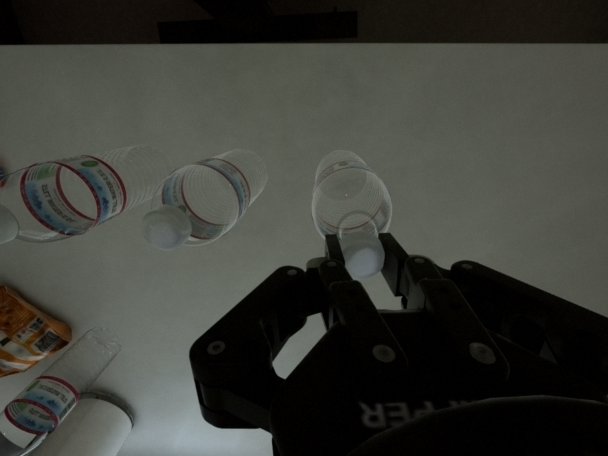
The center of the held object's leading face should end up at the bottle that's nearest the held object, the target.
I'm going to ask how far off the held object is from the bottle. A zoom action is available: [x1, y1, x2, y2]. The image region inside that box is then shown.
[300, 200, 400, 300]
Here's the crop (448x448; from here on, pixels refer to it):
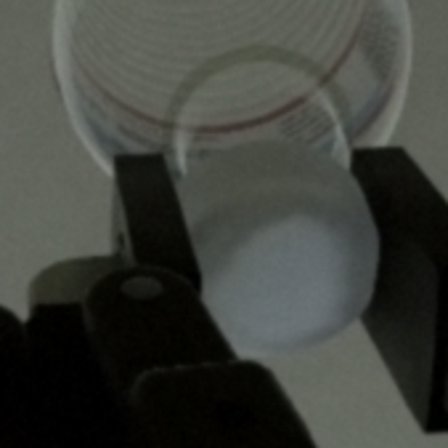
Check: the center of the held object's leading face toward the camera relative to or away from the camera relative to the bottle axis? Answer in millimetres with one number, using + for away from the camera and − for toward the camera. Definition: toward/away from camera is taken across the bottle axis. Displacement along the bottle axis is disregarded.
6.7
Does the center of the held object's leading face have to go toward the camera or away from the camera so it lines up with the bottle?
Toward
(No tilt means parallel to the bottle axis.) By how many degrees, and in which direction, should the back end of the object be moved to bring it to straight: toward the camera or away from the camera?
8°, toward the camera
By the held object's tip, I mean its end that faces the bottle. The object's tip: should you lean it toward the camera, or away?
away
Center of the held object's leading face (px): (260, 227)
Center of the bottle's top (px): (266, 168)
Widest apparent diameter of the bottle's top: 168 px
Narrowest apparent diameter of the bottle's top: 149 px
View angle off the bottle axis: 26 degrees
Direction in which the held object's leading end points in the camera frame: [-0.01, -0.50, 0.86]
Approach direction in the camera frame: [0.06, -0.38, 0.92]
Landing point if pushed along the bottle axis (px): (257, 216)
